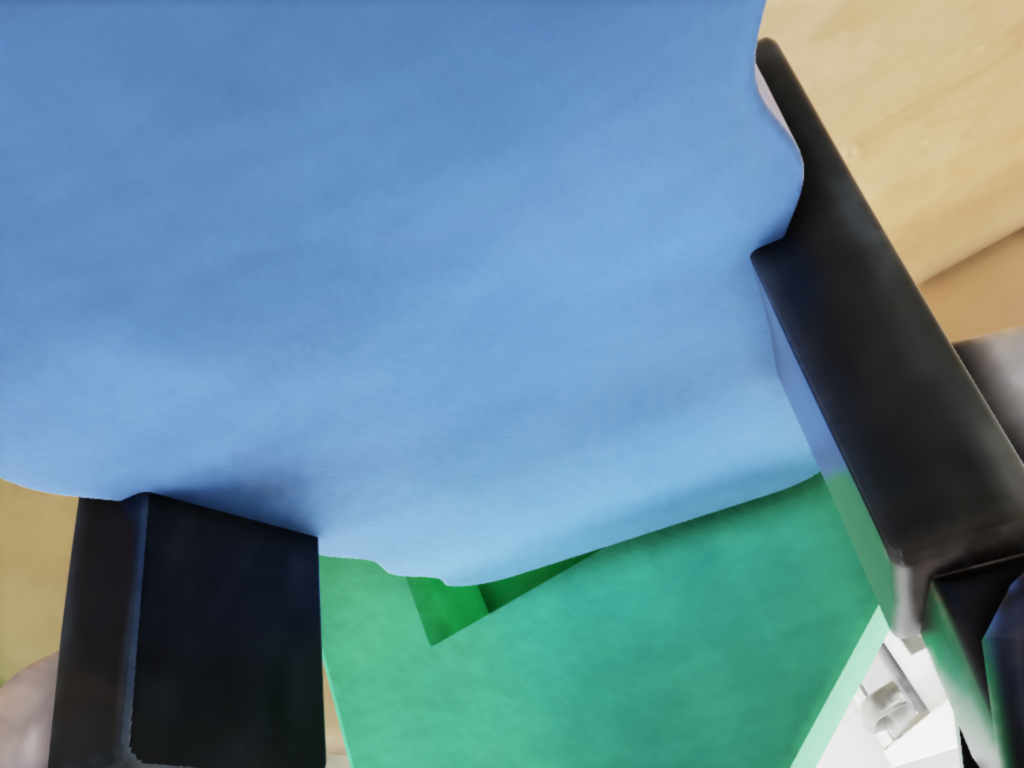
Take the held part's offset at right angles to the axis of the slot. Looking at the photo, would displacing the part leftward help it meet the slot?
Yes
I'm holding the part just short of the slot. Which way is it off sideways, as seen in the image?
Right.
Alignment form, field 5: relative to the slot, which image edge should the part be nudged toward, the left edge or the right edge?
Left edge
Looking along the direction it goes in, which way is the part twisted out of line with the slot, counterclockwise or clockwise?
It's twisted 12.4° clockwise out of line.
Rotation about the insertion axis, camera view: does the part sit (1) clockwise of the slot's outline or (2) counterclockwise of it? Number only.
1
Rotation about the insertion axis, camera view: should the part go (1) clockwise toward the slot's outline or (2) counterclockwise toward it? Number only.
2
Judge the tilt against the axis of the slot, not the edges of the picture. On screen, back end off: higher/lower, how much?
Lower, 5.0°
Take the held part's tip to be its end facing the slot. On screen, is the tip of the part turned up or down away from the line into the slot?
up
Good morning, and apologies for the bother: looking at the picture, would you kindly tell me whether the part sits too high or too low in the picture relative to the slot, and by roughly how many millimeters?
Too high, by 1.4 mm
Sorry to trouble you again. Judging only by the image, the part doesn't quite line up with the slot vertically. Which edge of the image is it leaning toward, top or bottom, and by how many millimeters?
Top, 1.4 mm
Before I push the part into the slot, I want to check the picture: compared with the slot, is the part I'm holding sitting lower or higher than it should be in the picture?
higher
